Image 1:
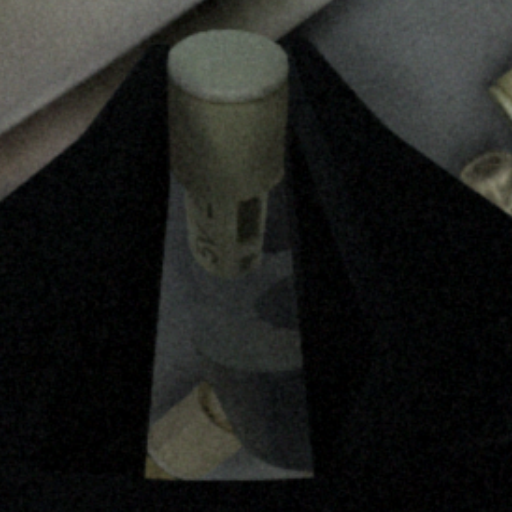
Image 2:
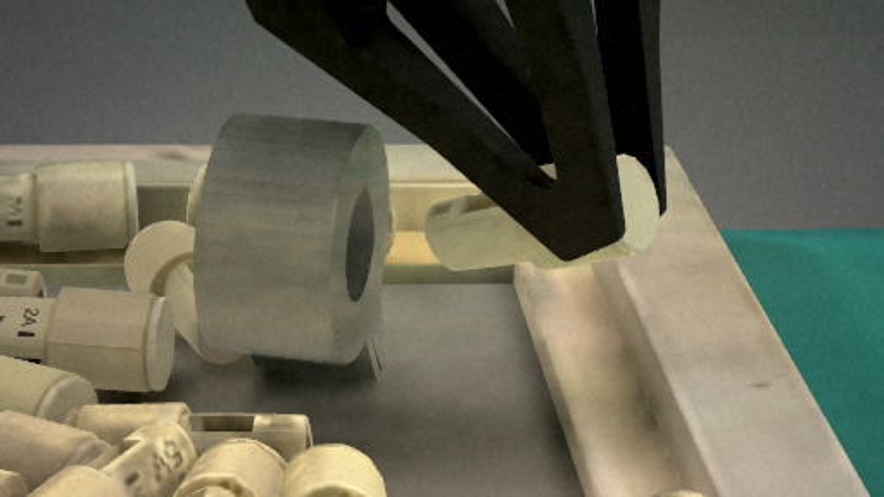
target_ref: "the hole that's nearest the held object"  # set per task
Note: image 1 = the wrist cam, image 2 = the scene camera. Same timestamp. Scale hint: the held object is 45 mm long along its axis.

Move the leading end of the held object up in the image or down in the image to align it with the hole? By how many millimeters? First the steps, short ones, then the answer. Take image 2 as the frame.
Leading end at (444, 237), hole at (360, 244)
Gap along the axis ≈ 14.0 mm
Pushed straight in, it lands at (375, 230)
Its miss has a component of 16.2 px up in the image
Scale that way ≈ 5.07 px/mm
Offset = 16.2 / 5.07 = 3.2 mm
Final answer: 3.2 mm down
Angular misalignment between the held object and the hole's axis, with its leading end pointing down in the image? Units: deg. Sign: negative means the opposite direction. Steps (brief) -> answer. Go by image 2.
Leading end at (444, 237)
30 mm back along its center line: (570, 214)
If it were straight, that would be at (593, 252)
The difference has a component of 35.0 px up in the image
At about 5.16 px/mm, that's 35.0 / 5.16 = 6.8 mm
Its tail end leans asin(6.8 / 30) = 13° that way, so its leading end points down in the image
Final answer: 13
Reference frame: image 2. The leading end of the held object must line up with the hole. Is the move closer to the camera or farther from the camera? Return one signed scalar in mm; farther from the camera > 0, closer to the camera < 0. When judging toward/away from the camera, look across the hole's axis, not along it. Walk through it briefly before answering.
Image 2: leading end at (444, 237), hole at (360, 244)
Image 1: leading end at (224, 252), hole at (309, 296)
Let g be the gap along the axis, d the offset away from image 2's camera, and s the offset downward in image 2
s ≈ -3.2 mm
In image 2 it looks 16.3 mm out along the axis: 0.97 g + 0.23 d = 16.3
In image 1 it looks -11.9 mm across the axis (right is positive): -0.91 d + 0.42 s = -11.9
Solving: g = 14.1 mm, d = 11.6 mm
Final answer: -11.6
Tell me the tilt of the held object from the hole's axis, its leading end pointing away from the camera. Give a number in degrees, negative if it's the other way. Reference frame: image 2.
25
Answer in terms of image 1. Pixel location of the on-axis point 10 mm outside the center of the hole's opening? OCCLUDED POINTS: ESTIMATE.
(294, 254)
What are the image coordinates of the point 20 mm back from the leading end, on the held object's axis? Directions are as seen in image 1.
(225, 176)
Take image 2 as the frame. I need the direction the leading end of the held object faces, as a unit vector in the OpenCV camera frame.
[-0.80, 0.14, 0.58]
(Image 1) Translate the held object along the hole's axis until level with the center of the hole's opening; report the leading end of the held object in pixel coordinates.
(248, 310)
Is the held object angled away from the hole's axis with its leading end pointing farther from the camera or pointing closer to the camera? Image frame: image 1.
Farther
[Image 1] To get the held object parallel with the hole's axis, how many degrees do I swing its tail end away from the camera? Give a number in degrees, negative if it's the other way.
24
